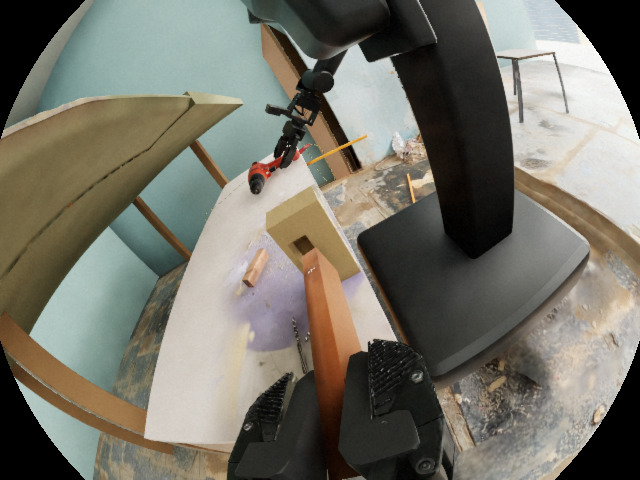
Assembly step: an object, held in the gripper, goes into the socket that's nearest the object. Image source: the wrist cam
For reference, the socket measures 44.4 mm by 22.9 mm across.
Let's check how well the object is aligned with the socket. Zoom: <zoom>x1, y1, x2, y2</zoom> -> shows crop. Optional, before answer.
<zoom>200, 180, 440, 420</zoom>
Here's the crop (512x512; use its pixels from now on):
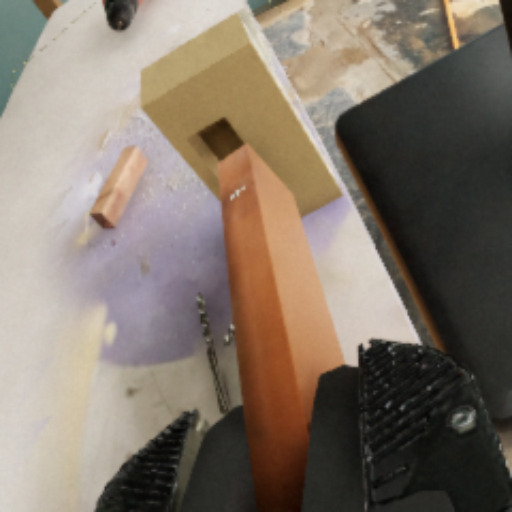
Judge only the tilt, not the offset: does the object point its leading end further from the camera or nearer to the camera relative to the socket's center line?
Further
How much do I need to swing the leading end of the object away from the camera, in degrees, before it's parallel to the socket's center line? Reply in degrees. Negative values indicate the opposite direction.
-7
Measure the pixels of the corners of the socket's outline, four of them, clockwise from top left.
(185, 139), (224, 116), (265, 173), (229, 193)
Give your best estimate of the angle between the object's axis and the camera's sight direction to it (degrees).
34°
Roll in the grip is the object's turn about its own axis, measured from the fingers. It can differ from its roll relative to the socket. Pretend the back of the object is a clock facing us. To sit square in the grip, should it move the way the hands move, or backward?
It should move the way the hands move, 8°.
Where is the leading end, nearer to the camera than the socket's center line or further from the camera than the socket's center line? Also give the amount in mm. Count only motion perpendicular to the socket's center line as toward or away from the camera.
Further, 3 mm
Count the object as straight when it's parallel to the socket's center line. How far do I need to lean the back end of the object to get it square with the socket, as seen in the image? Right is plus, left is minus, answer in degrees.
3°
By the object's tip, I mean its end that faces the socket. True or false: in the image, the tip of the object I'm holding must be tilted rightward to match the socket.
False
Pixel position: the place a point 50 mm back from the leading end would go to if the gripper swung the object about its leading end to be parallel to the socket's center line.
(278, 255)
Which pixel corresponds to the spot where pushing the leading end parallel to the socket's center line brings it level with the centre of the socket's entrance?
(248, 155)
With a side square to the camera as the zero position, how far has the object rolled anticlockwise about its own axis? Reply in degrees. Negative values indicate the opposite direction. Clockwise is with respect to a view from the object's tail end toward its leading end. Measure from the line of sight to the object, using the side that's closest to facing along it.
26
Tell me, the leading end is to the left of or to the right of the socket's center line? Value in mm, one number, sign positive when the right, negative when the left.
11
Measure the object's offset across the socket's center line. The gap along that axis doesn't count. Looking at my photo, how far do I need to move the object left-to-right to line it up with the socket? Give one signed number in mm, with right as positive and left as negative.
-11 mm
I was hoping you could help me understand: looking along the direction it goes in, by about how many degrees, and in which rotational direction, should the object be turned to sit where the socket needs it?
7° clockwise
